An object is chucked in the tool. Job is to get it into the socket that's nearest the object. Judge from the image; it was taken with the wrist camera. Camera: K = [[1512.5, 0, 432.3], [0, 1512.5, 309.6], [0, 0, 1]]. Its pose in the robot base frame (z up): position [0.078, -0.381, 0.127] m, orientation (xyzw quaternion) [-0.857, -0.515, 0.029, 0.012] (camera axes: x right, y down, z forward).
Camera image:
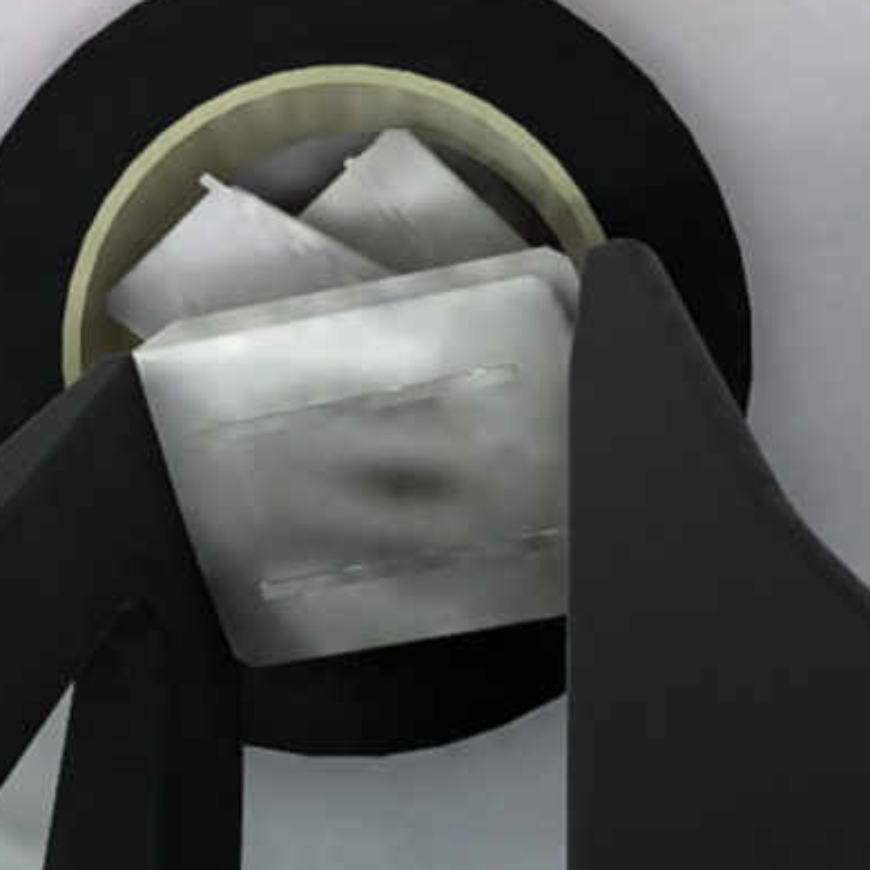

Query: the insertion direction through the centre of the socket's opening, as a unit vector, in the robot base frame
[0.00, 0.00, -1.00]
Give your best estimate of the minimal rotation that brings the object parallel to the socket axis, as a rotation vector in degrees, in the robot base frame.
[-15, -11, 0]
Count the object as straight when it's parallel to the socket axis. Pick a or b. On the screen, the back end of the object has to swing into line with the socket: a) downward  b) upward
b
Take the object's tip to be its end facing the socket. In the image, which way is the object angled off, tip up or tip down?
Tip up
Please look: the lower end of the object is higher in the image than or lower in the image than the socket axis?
lower
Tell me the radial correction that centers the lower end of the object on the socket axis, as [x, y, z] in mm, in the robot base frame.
[-7.7, -2.8, 0.0]
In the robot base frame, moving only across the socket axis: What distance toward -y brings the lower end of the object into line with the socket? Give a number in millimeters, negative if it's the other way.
2.8
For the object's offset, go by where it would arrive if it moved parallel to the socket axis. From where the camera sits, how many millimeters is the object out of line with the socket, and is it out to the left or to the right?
6.1 mm, to the right
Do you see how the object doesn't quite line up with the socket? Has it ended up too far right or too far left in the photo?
It's ended up too far right.
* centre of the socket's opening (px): (342,345)
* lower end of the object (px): (424,429)
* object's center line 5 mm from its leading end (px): (408,455)
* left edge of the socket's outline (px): (77,345)
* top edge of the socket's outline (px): (343,79)
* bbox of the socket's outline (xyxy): [81, 82, 609, 611]
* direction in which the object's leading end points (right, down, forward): [0.17, -0.24, 0.95]
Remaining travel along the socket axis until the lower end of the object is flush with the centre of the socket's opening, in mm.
Can't tell exactly when looking along the axis: probably 8 to 20 mm. A side view would settle it.
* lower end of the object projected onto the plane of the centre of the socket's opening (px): (430,424)
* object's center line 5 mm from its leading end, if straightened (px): (420,431)
